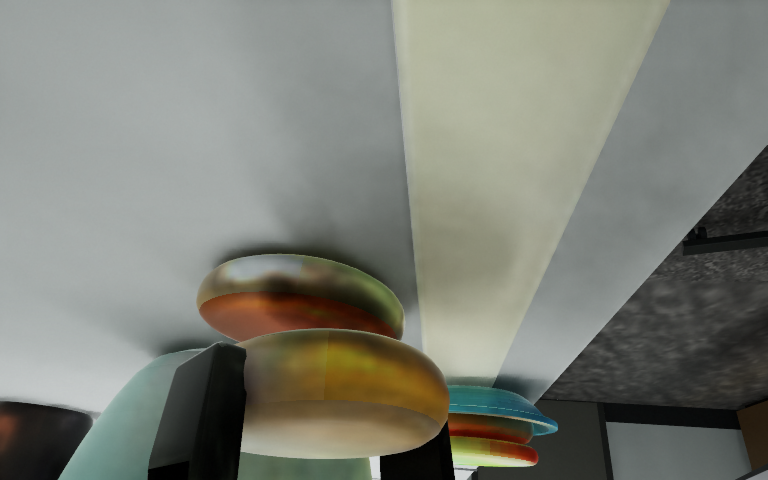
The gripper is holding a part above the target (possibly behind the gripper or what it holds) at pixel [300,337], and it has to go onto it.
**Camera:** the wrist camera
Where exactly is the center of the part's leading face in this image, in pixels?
(330, 365)

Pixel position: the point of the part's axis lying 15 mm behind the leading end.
(327, 424)

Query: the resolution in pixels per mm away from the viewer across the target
0.9

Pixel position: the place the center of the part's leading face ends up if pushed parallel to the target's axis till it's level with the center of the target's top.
(336, 316)

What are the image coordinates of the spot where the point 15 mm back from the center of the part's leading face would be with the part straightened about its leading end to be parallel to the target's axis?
(321, 425)

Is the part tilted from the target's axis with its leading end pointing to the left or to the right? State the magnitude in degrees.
left, 5 deg

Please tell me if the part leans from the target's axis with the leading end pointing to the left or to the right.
left

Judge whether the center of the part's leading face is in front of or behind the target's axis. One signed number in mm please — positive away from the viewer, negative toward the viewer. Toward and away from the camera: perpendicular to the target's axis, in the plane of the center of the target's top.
-24.2

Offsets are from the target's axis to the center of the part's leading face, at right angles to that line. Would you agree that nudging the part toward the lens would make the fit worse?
Yes

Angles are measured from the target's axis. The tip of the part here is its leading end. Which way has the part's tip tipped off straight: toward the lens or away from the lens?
Away from the lens, by 6°.

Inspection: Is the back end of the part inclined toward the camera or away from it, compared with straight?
The back end is inclined 6° toward the camera.

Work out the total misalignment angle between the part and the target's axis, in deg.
7 deg
